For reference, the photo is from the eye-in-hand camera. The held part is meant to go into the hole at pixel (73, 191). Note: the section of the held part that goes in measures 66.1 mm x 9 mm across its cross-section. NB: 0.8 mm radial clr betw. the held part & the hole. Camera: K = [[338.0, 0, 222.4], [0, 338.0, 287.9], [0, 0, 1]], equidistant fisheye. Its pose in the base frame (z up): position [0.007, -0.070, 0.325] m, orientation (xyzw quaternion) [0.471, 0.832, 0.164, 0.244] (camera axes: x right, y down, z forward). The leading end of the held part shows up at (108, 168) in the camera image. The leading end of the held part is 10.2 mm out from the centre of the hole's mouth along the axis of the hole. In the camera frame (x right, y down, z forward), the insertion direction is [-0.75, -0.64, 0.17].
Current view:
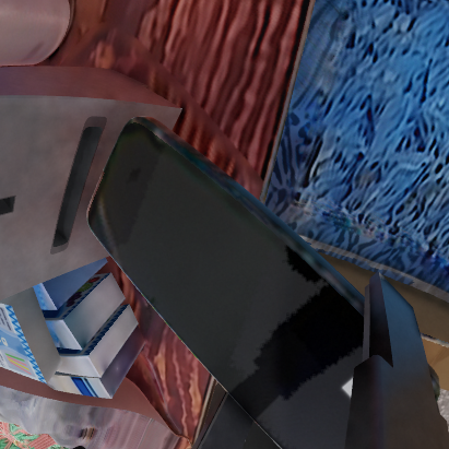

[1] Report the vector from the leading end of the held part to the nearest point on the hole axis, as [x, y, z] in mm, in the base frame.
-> [17.4, -2.6, 7.1]
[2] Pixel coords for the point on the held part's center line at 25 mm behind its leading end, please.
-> (142, 202)
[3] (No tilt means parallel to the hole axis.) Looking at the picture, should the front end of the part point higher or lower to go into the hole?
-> lower
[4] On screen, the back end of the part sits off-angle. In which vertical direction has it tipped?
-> Down
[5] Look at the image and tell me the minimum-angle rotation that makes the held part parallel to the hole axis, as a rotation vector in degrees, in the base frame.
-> [1, -2, 7]
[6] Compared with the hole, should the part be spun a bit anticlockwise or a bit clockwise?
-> clockwise
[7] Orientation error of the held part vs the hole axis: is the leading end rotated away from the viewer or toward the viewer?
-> toward
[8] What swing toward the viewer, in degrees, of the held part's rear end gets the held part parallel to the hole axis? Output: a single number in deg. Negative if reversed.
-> 5
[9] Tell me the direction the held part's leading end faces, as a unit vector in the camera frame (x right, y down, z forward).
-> [-0.70, -0.71, 0.08]
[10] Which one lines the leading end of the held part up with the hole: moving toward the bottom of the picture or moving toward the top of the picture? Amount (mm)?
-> down, 18.5 mm
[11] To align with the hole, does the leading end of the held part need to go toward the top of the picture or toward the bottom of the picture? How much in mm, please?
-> down, 18.5 mm
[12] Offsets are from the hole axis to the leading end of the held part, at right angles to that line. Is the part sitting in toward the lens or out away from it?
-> in
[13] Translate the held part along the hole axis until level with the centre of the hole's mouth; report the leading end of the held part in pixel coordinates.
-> (95, 158)
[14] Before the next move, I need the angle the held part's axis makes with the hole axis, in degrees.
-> 7°
